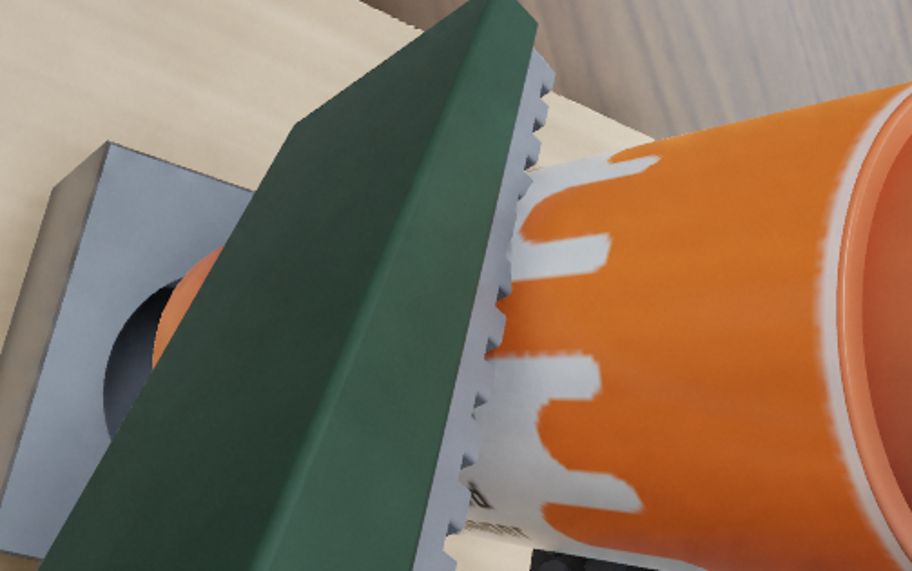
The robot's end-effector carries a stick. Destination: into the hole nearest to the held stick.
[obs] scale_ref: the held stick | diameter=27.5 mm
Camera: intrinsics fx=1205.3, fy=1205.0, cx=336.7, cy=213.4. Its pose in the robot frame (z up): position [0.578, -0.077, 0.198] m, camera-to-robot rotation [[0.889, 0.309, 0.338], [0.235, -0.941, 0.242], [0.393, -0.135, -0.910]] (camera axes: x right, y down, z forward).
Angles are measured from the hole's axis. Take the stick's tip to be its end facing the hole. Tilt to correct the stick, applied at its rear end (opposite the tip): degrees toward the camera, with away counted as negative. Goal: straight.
8.0°

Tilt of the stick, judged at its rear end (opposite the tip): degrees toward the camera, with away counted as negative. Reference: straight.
-8.0°

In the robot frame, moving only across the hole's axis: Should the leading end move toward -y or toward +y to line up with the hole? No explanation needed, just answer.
-y

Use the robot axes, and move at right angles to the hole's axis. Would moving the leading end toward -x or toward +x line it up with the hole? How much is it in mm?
3.9 mm +x

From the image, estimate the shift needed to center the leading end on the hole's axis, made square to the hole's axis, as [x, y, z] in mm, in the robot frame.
[3.9, -1.9, 0.0]

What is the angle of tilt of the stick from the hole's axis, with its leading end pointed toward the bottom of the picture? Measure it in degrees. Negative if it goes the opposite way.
-0.6

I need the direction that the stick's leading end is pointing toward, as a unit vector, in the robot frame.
[-0.14, -0.03, -0.99]

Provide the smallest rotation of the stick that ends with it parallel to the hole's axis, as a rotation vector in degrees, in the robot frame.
[2, -8, 0]

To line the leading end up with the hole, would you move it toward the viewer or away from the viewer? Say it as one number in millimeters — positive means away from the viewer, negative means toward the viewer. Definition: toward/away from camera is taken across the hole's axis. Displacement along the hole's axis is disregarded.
+3.2

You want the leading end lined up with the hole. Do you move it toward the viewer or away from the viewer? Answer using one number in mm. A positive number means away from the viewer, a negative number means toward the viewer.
+3.2
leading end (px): [272, 365]
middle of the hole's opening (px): [225, 392]
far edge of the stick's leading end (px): [381, 362]
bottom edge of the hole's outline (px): [227, 518]
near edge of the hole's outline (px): [102, 396]
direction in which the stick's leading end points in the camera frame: [-0.52, 0.12, 0.85]
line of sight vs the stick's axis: 28.1 deg
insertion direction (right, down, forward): [-0.39, 0.14, 0.91]
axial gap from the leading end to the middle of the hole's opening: 26.2 mm
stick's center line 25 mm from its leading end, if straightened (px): [373, 358]
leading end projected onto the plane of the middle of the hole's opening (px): [200, 369]
